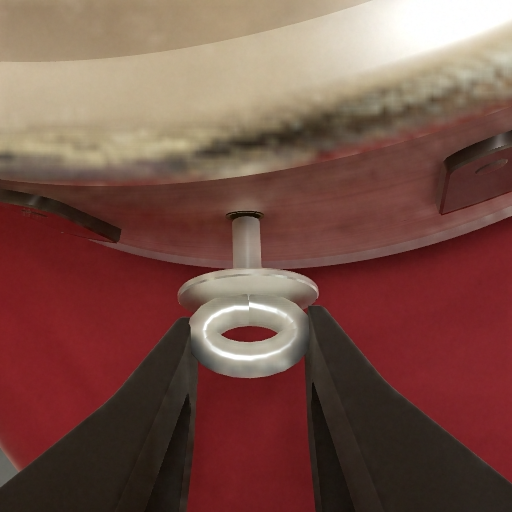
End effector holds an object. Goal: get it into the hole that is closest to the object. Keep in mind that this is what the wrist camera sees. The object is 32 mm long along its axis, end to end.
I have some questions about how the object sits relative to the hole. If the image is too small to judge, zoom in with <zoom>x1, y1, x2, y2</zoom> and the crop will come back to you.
<zoom>130, 180, 350, 400</zoom>
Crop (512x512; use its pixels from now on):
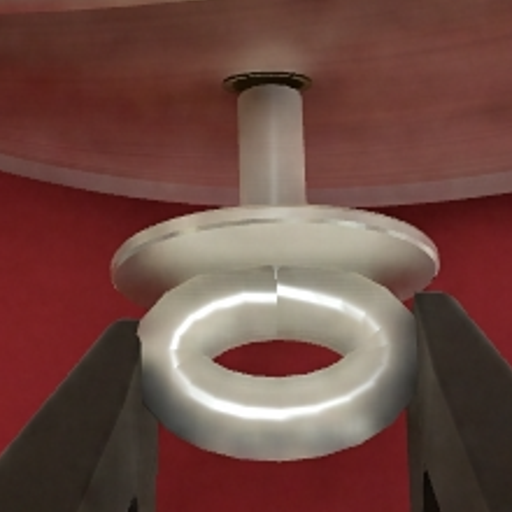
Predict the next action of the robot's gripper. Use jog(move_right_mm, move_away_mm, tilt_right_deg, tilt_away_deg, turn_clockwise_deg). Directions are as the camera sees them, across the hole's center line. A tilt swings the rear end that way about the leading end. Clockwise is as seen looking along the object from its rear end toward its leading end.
jog(-0.2, 0.1, -1, 13, 0)
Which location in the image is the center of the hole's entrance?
[267, 86]
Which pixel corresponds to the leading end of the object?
[269, 98]
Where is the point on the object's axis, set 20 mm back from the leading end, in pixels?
[276, 317]
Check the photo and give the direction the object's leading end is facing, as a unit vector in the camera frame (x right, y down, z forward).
[-0.04, -0.92, 0.38]
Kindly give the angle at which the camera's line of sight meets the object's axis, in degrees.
64
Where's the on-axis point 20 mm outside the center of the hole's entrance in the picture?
[272, 314]
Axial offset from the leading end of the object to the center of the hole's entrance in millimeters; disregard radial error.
1 mm
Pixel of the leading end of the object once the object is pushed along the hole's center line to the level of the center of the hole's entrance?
[269, 86]
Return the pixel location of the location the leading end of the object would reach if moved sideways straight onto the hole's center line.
[267, 98]
